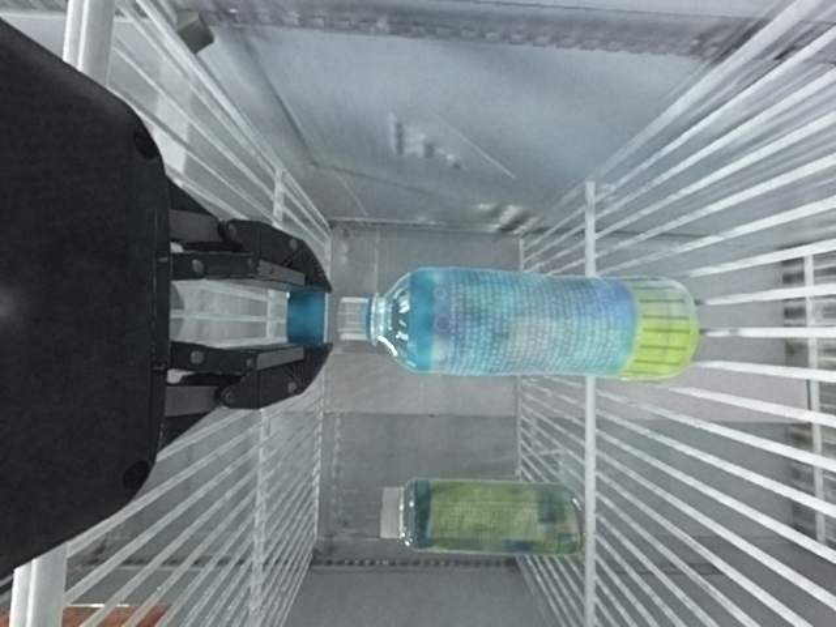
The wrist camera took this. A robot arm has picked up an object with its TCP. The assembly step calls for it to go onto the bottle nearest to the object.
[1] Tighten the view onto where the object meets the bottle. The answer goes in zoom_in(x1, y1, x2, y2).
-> zoom_in(260, 230, 400, 370)
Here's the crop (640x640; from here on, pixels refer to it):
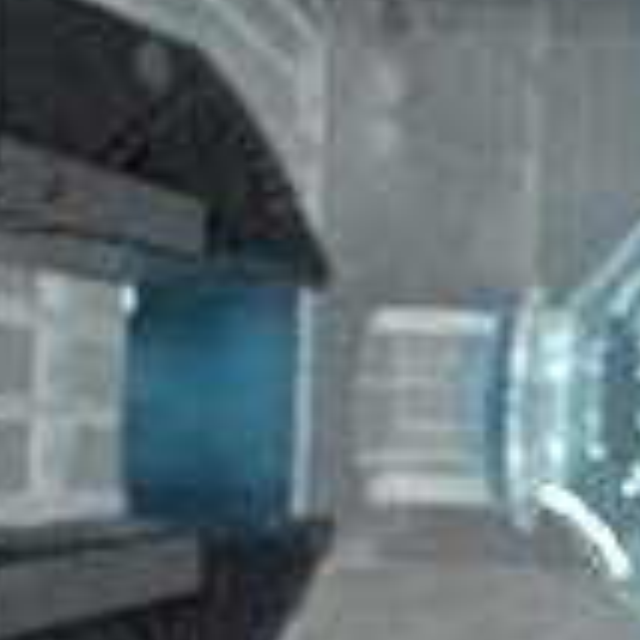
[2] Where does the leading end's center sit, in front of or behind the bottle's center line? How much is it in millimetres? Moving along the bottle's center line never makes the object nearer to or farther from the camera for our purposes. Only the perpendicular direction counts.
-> Hard to tell from this view: probably between 8.0 mm in front and 8.0 mm behind. I'd look again from closer, or from another side.
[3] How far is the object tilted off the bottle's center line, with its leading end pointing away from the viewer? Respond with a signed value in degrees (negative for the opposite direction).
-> +17
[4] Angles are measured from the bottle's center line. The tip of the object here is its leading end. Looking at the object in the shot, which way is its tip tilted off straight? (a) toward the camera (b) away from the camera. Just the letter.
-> b
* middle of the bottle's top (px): (376,403)
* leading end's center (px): (296,402)
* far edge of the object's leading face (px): (294,402)
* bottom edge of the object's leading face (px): (294,523)
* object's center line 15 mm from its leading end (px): (174,400)
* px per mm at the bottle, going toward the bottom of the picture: 7.5
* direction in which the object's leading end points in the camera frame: [0.95, 0.02, 0.32]
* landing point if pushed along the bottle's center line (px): (371,404)
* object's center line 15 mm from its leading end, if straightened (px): (181,398)
